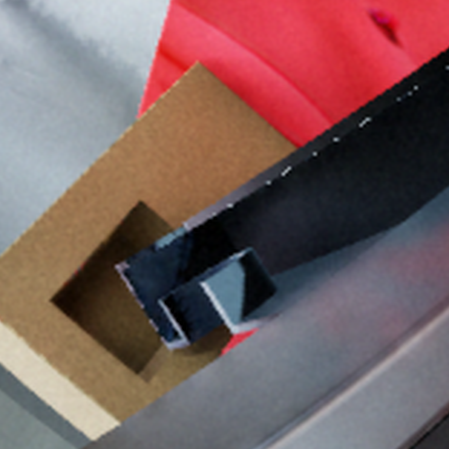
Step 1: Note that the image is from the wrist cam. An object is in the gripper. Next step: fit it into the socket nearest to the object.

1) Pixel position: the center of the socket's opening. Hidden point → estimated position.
[143, 288]
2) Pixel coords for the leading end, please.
[191, 277]
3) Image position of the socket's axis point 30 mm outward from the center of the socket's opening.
[189, 245]
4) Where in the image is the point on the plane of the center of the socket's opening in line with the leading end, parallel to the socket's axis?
[186, 280]
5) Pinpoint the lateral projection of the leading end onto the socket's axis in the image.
[147, 284]
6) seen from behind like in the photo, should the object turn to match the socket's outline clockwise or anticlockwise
anticlockwise
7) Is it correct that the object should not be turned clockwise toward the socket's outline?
Yes
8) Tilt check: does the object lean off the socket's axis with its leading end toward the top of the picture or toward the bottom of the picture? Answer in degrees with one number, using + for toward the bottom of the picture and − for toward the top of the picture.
-7.0
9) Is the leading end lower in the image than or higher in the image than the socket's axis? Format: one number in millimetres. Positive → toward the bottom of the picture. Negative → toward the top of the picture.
-4.2
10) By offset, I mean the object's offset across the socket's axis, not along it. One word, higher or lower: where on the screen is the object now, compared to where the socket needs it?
higher
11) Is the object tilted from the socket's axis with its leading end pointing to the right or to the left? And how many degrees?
Left, 1.8°
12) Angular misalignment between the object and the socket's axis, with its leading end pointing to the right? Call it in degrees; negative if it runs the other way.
-1.8
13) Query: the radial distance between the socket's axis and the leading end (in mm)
11.2 mm
